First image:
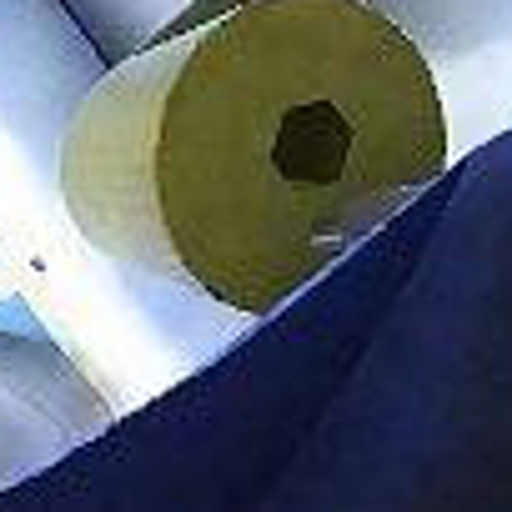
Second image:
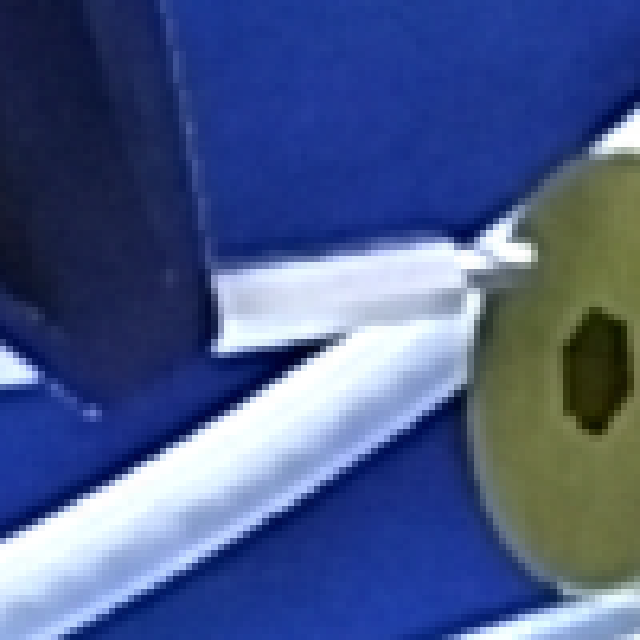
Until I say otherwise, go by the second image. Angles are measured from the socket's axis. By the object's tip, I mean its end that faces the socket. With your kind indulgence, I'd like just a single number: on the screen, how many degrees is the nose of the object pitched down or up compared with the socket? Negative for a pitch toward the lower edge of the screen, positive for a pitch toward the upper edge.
+20°
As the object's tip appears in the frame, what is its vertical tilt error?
Tip tilted up
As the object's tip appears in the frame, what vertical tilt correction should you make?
Tip tilted down
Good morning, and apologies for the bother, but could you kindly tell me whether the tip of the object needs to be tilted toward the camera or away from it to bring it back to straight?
Away
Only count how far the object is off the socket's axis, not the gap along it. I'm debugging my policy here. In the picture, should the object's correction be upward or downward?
Downward
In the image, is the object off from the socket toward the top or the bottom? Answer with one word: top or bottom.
top
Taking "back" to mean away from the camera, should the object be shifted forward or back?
forward
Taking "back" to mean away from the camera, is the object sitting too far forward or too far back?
too far back
